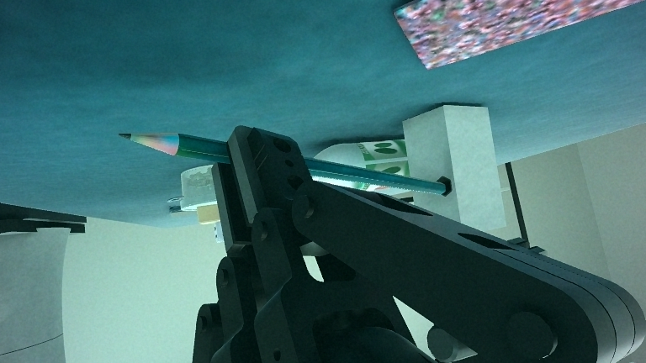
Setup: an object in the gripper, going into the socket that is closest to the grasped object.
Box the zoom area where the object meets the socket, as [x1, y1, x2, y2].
[400, 140, 500, 240]
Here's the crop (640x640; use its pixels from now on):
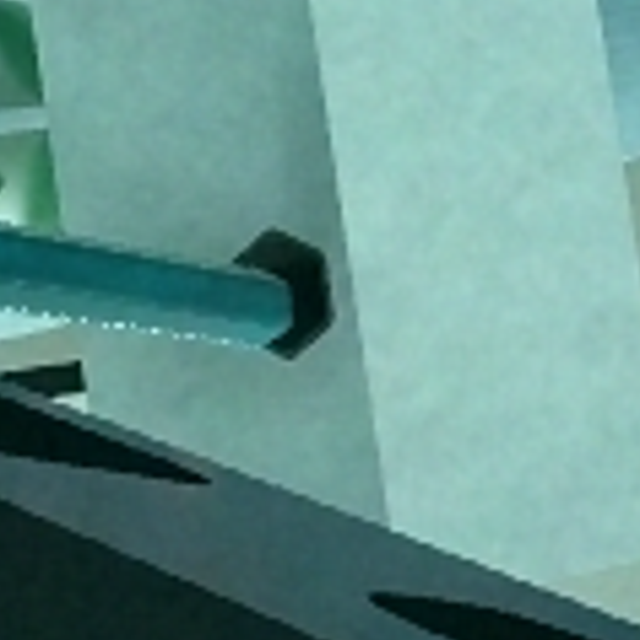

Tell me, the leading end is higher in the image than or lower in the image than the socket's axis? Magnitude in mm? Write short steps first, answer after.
Leading end at (260, 309), socket at (279, 294)
Gap along the axis ≈ 5.5 mm
Pushed straight in, it lands at (301, 304)
Its miss has a component of 12.4 px down in the image
Scale that way ≈ 10.59 px/mm
Offset = 12.4 / 10.59 = 1.2 mm
Answer: 1.2 mm lower

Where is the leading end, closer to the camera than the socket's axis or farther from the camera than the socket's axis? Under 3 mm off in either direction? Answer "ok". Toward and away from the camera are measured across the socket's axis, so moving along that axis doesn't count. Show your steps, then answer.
Leading end at (260, 309), socket at (279, 294)
Gap along the axis ≈ 5.5 mm
Pushed straight in, it lands at (301, 304)
Its miss has a component of 19.5 px closer to the camera
Scale that way ≈ 8.56 px/mm
Offset = 19.5 / 8.56 = 2.3 mm
Answer: ok

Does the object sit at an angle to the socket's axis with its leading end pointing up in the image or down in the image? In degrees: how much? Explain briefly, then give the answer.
Leading end at (260, 309)
30 mm back along its center line: (71, 278)
If it were straight, that would be at (19, 338)
The difference has a component of 53.1 px up in the image
At about 11.75 px/mm, that's 53.1 / 11.75 = 4.5 mm
Its back end leans asin(4.5 / 30) = 9° that way, so its leading end points down in the image
Answer: 9° down

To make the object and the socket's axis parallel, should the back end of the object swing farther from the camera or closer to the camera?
Farther

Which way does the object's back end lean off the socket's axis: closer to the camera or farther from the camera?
Closer
